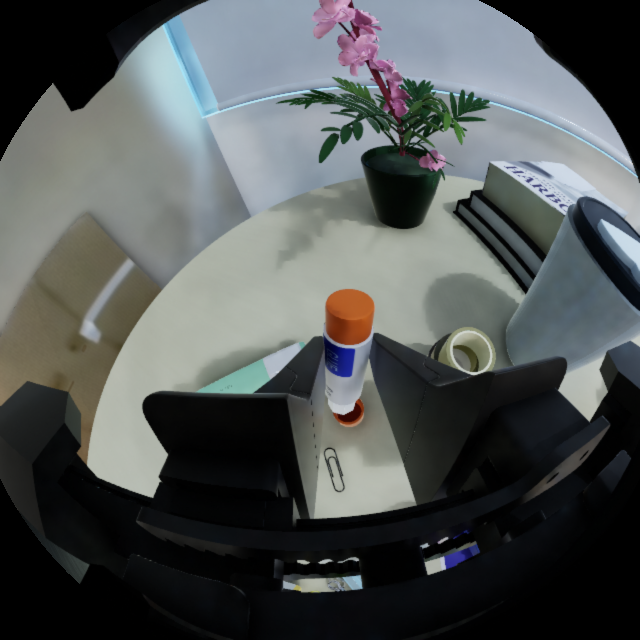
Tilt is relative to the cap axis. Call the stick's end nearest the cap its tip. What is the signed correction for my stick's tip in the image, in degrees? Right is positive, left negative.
8°
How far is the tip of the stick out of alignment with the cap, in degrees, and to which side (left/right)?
8 degrees, left
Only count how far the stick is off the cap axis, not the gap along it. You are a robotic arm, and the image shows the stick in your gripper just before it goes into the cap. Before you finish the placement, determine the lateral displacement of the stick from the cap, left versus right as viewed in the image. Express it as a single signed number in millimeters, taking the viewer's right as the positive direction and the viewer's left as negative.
-2.7 mm
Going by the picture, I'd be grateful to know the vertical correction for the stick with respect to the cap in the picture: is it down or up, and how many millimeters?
Down, 1.2 mm
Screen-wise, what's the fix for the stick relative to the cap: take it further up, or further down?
Take it further down on the screen.
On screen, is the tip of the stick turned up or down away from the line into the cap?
down
